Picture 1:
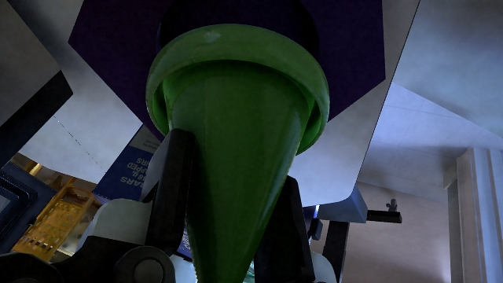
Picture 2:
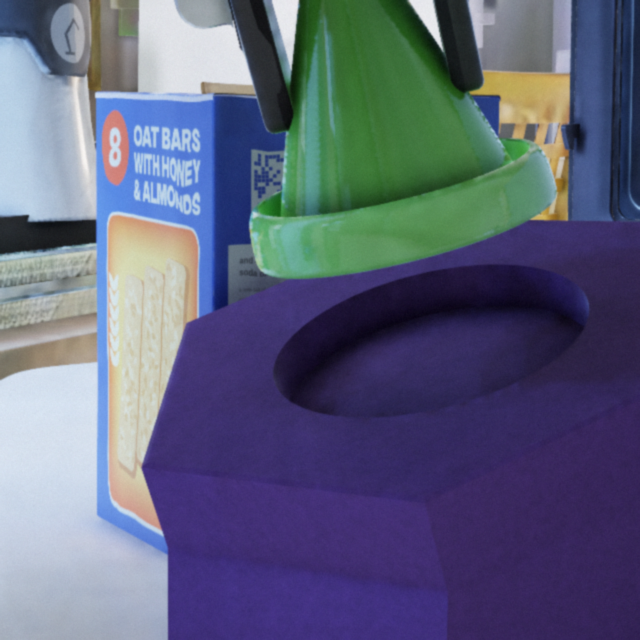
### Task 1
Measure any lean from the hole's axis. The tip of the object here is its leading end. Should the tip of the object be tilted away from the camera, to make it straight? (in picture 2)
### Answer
Yes
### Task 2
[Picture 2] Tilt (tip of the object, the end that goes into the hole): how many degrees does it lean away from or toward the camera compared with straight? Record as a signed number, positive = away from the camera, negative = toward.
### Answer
-10.5°
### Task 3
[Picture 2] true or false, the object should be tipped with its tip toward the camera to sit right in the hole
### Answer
false
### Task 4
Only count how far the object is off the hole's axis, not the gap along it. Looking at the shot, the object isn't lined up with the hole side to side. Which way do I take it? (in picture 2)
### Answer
Left
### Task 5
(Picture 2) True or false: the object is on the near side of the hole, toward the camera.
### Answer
True
